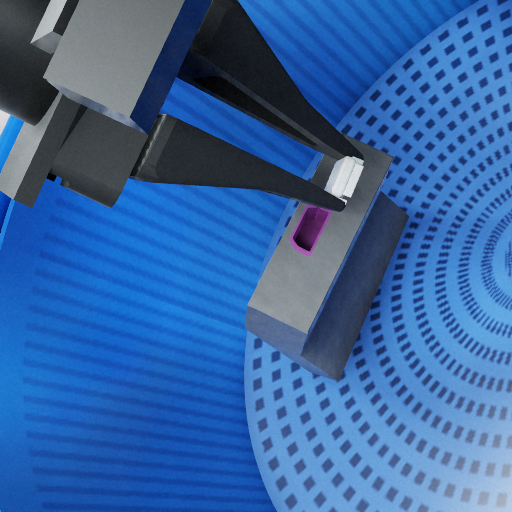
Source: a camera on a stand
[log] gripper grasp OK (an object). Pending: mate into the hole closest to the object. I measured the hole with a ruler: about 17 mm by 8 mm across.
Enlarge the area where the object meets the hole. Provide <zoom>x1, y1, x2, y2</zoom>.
<zoom>270, 120, 430, 280</zoom>
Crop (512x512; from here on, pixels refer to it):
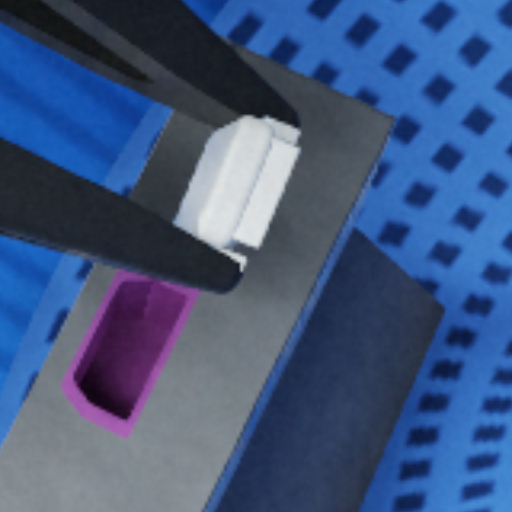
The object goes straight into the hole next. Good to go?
Not yet. Tilt the object's rear end 7° left and 16° away from the camera, pivoting on its leading end. Roll it 4° clockwise, as seen from its rear end. Shift the object 5 mm left and 7 mm toward the camera. Then push it straight in.
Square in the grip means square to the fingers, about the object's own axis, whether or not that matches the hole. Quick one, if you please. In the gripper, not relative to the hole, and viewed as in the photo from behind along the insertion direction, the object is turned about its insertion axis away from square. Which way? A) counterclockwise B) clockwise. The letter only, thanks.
A
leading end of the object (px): (216, 198)
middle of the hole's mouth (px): (127, 344)
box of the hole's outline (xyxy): [74, 280, 184, 420]
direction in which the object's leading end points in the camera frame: [-0.07, -0.01, 1.00]
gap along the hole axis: 35 mm
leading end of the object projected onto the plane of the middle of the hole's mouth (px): (185, 304)
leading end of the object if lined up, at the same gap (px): (153, 241)
